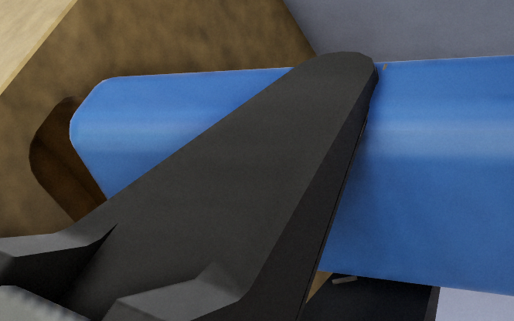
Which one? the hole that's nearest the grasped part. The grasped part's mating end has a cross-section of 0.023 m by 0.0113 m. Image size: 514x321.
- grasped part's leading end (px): [113, 165]
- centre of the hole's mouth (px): [106, 188]
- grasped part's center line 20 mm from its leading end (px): [252, 171]
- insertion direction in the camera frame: [-0.71, 0.13, 0.70]
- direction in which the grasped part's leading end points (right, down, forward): [-0.78, 0.00, 0.63]
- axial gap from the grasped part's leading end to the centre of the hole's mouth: 1.6 mm
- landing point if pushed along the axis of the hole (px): [105, 166]
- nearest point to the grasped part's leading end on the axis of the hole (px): [115, 187]

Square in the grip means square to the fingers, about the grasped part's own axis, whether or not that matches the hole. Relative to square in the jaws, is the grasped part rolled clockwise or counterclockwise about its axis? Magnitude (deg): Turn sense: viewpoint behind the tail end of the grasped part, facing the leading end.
3° clockwise

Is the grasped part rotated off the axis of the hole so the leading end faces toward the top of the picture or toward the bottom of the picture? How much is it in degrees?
8° up

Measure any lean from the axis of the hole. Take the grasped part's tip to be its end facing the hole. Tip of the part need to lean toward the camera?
No

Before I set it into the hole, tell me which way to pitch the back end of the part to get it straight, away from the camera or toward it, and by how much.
Toward the camera by 5°

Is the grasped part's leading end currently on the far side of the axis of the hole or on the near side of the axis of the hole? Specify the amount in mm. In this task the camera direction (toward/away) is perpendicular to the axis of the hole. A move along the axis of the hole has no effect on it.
0.2 mm to the far side

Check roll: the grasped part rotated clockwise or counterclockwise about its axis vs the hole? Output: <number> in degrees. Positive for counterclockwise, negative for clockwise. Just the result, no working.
-1
